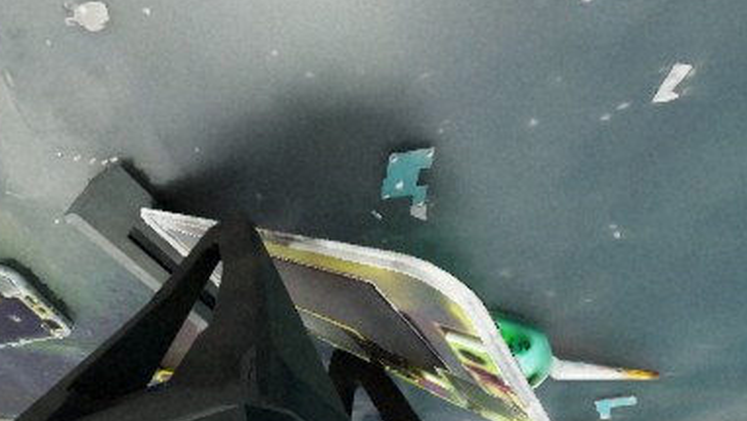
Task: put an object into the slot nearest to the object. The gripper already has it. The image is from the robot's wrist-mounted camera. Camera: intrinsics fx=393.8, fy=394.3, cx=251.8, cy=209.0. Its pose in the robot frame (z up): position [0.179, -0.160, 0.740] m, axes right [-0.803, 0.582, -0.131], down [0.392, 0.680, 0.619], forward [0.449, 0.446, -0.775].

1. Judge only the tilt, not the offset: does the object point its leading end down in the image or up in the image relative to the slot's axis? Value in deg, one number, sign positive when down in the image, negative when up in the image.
-10
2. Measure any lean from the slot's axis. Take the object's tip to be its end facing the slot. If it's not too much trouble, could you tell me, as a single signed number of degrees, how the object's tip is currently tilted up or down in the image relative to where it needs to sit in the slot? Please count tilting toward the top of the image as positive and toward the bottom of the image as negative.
+10°
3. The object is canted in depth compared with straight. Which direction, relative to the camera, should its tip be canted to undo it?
Toward the camera
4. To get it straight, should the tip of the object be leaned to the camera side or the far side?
Lean it 7° to the camera side.
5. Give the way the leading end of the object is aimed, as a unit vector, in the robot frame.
[0.79, -0.01, -0.61]
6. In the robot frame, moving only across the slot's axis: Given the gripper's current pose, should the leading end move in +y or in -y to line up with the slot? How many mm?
8.4 mm +y
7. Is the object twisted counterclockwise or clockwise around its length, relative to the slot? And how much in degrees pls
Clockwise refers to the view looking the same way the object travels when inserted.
1° counterclockwise
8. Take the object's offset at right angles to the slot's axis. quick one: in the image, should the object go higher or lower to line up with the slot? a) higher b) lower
b
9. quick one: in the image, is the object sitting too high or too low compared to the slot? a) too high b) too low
a
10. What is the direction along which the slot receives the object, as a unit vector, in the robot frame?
[0.91, 0.00, -0.42]
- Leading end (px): (185, 253)
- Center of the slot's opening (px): (183, 277)
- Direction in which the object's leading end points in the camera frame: [-0.56, -0.07, 0.82]
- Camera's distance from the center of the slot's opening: 22.5 cm
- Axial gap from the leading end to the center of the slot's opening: 2.7 mm
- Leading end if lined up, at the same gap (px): (185, 277)
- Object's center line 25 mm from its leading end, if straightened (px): (212, 253)
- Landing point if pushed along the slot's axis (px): (182, 253)
